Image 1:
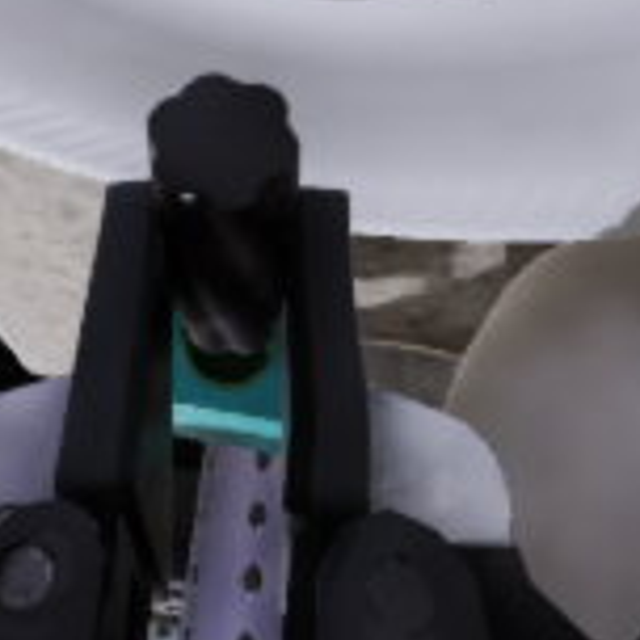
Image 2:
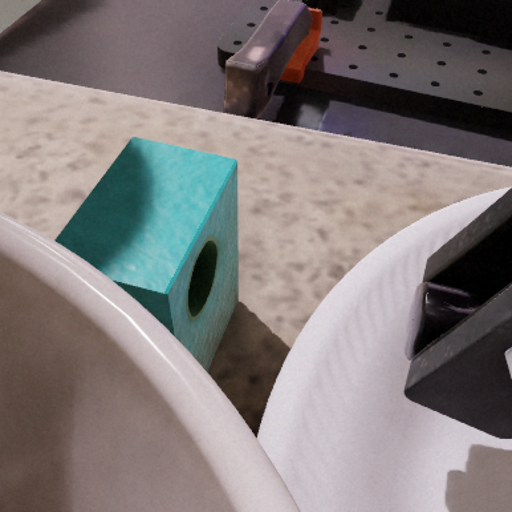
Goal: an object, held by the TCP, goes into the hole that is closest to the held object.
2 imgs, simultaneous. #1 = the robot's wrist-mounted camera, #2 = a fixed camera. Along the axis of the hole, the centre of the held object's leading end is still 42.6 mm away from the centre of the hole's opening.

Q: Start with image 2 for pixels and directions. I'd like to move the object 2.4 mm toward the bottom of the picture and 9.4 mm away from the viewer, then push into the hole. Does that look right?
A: Yes. It's already straight, so go ahead.
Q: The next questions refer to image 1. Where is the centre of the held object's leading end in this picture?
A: [229, 301]
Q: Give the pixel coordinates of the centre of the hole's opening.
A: [227, 336]
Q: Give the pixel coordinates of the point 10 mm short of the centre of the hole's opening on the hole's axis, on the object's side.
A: [224, 317]
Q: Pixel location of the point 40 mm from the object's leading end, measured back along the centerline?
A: [212, 141]
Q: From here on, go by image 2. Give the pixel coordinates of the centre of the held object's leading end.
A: [410, 318]
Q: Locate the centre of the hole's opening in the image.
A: [203, 278]
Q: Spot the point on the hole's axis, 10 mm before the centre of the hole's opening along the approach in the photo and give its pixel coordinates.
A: [248, 290]
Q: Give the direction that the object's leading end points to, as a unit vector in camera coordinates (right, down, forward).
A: [-0.96, -0.27, 0.12]
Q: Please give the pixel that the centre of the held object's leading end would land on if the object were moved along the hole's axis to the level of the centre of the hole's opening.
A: [193, 264]
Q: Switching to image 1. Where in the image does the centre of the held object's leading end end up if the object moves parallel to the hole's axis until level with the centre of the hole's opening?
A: [241, 388]
